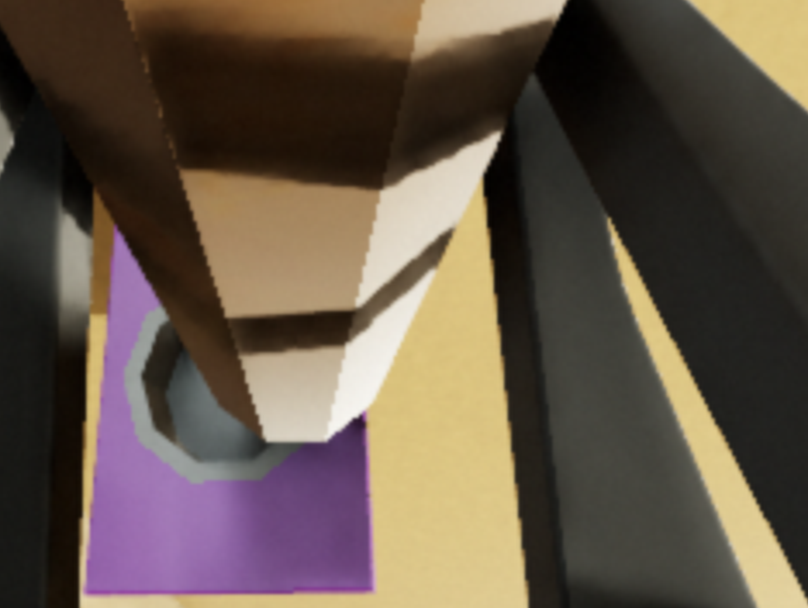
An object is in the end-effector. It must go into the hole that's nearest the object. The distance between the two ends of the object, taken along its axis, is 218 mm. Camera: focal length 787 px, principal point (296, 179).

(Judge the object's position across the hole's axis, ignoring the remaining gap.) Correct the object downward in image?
Yes
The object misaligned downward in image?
No
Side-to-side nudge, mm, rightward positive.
-16 mm
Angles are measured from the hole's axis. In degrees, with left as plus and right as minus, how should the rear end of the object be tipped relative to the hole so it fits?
+5°
